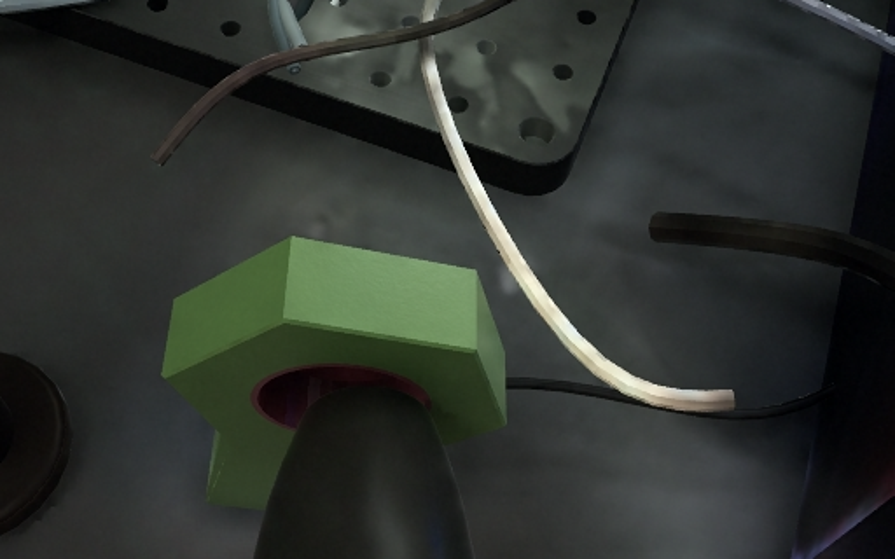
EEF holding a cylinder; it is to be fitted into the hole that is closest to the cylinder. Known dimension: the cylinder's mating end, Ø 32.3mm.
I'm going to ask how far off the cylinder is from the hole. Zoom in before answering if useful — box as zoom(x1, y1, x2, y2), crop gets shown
zoom(170, 179, 550, 559)
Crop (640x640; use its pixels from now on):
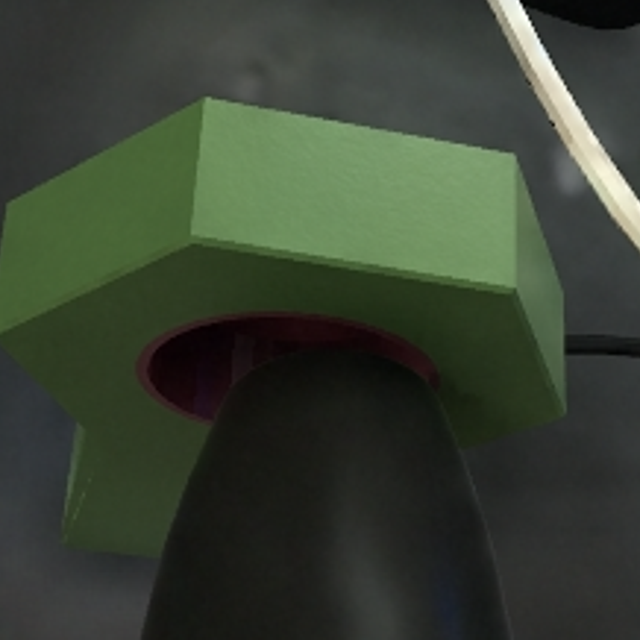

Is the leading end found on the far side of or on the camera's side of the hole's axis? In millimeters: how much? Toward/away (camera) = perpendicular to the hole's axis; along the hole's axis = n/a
camera's side, 2.2 mm

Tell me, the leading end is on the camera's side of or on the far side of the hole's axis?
camera's side

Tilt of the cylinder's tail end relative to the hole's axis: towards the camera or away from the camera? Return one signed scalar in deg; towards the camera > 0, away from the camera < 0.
11

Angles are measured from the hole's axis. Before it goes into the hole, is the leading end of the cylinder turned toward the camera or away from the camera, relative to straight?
away
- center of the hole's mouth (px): (288, 379)
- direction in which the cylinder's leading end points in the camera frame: [-0.03, -0.74, 0.67]

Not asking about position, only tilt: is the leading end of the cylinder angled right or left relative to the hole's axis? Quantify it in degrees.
left, 1°
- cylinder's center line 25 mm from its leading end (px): (327, 605)
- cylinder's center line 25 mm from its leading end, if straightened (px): (320, 623)
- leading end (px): (331, 406)
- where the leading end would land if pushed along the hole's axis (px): (333, 374)
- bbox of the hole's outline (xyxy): [147, 317, 427, 433]
